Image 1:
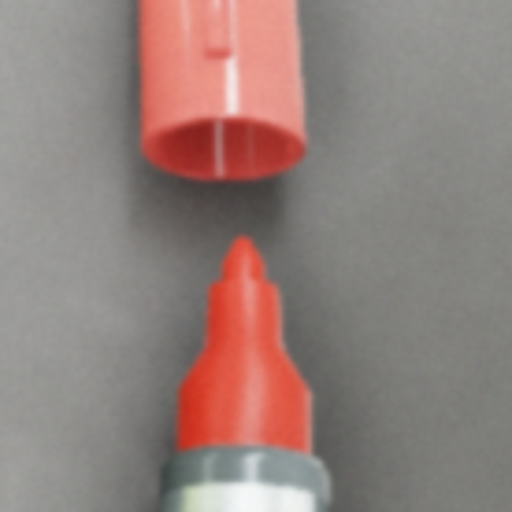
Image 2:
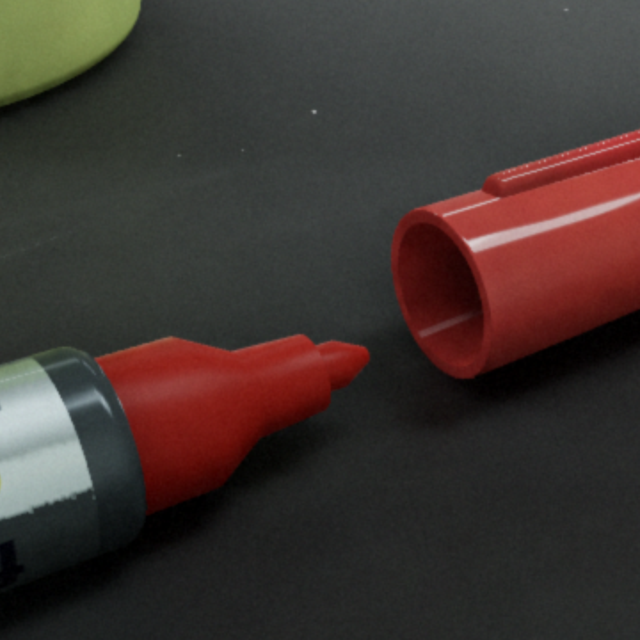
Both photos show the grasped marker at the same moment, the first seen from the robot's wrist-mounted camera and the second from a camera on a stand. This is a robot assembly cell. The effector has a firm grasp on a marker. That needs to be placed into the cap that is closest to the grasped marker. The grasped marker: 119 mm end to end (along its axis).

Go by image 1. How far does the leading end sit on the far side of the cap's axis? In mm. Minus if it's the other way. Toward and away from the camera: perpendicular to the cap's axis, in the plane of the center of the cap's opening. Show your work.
Image 1: leading end at [242, 238], cap at [223, 150]
Image 2: leading end at [367, 353], cap at [438, 295]
Let g be the gap along the axis, d the offset away from image 1's camera, and s the offset to the right in image 1
s ≈ 1.8 mm
In image 1 it looks 9.9 mm out along the axis: 0.91 g + 0.41 d = 9.9
In image 2 it looks 3.1 mm across the axis (down is positive): 0.88 d + 0.47 s = 3.1
Solving: g = 9.7 mm, d = 2.6 mm
=> 2.6
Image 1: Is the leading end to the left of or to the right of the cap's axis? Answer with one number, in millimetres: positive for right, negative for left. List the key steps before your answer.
Leading end at [242, 238], cap at [223, 150]
Gap along the axis ≈ 9.7 mm
Pushed straight in, it lands at [240, 159]
Its miss has a component of 16.2 px right
Scale that way ≈ 9.09 px/mm
Offset = 16.2 / 9.09 = 1.8 mm
=> 1.8
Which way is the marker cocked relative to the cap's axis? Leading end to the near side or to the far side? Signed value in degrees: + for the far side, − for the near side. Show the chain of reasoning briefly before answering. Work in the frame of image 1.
Leading end at [242, 238]
20 mm back along its center line: [244, 408]
If it were straight, that would be at [245, 409]
The difference has a component of 1.1 px to the near side
At about 2.34 px/mm, that's 1.1 / 2.34 = 0.5 mm
Its rear end leans asin(0.5 / 20) = 1° that way, so its leading end points to the far side
=> 1
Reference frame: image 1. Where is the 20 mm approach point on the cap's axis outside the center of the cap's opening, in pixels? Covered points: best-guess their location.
[227, 317]
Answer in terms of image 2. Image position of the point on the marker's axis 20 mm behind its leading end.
[174, 418]
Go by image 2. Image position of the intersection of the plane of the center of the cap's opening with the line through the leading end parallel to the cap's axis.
[450, 323]
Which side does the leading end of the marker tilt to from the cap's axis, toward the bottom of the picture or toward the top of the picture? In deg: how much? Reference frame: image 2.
1° down
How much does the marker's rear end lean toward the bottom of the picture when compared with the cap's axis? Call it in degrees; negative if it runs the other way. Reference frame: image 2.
-1
